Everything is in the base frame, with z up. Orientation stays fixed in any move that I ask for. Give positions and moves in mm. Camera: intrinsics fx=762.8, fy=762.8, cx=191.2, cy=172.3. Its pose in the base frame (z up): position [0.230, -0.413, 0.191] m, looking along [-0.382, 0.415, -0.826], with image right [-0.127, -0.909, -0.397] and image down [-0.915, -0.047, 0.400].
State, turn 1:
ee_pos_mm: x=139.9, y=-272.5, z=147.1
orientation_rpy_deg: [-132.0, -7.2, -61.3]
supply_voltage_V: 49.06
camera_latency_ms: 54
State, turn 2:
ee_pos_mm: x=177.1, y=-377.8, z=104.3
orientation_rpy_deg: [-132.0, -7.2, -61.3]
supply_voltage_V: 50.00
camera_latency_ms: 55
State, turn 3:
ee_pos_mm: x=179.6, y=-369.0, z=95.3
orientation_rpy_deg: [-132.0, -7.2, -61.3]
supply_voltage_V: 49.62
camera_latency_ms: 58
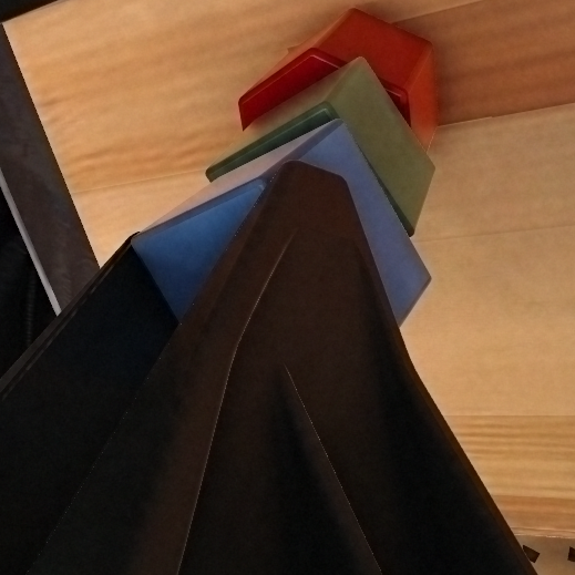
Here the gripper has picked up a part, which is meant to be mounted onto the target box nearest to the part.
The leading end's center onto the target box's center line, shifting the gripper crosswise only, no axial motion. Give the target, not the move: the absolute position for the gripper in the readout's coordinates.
x=179.7, y=-364.1, z=95.3
